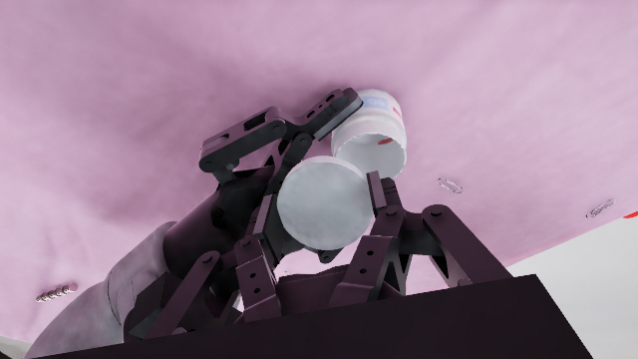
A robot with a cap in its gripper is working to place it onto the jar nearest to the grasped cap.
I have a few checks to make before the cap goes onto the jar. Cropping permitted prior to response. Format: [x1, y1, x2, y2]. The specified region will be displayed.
[190, 30, 470, 310]
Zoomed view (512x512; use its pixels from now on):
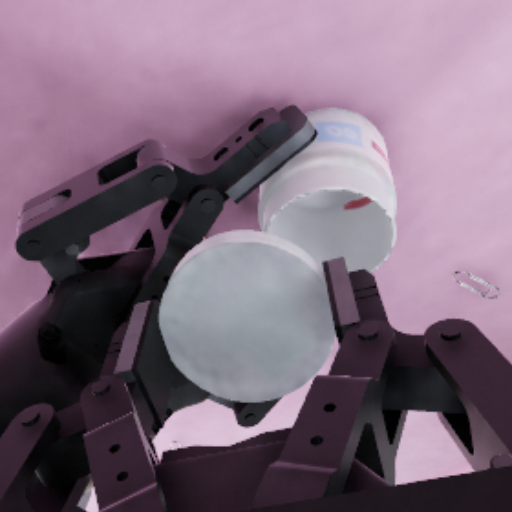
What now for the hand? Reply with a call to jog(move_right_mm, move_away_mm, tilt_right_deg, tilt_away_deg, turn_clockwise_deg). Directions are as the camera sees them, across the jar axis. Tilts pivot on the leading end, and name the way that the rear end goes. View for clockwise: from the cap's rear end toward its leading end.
jog(26.7, -5.5, 1, 24, 0)
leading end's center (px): (248, 309)
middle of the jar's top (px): (328, 240)
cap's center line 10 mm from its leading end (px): (246, 322)
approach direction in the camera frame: [0.05, -0.70, 0.71]
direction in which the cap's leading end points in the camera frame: [0.09, -0.35, 0.93]
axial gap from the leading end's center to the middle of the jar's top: 26.6 mm
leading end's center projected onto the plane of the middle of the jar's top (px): (251, 253)
